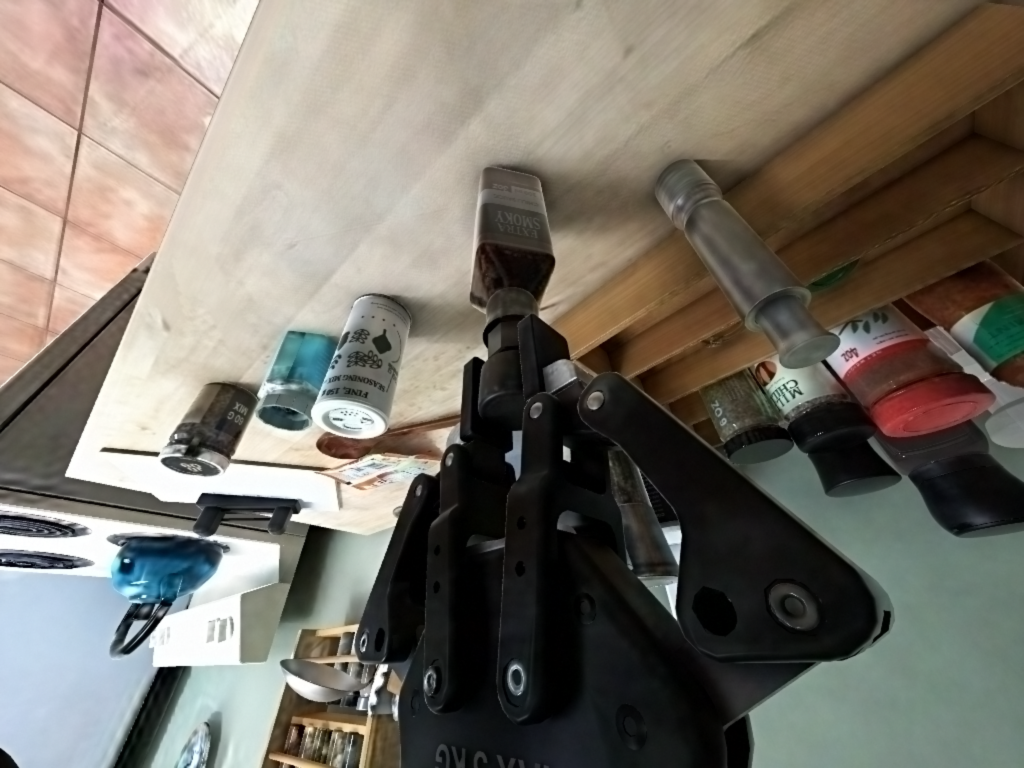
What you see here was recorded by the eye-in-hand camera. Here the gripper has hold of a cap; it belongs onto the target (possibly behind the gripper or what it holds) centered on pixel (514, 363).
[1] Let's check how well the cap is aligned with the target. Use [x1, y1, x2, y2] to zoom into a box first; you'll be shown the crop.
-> [450, 280, 600, 430]
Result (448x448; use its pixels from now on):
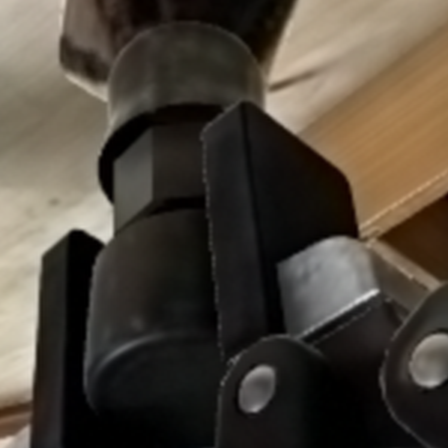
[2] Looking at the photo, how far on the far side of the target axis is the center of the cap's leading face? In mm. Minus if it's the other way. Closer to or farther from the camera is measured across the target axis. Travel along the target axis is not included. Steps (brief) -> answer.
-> Leading end at (194, 279), target at (192, 248)
Gap along the axis ≈ 7.6 mm
Pushed straight on, it lands at (192, 236)
Its miss has a component of 12.1 px nearer to the camera
Scale that way ≈ 4.87 px/mm
Offset = 12.1 / 4.87 = 2.5 mm
Answer: -2.5
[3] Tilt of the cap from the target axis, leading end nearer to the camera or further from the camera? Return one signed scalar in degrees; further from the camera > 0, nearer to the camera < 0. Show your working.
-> Leading end at (194, 279)
10 mm back along its center line: (196, 340)
If it were straight, that would be at (197, 341)
The difference has a component of 0.3 px nearer to the camera
At about 4.71 px/mm, that's 0.3 / 4.71 = 0.1 mm
Its tail end leans asin(0.1 / 10) = 1° that way, so its leading end points further from the camera
Answer: 1
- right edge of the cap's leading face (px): (296, 275)
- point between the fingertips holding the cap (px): (186, 212)
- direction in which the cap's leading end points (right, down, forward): [-0.02, -0.78, 0.62]
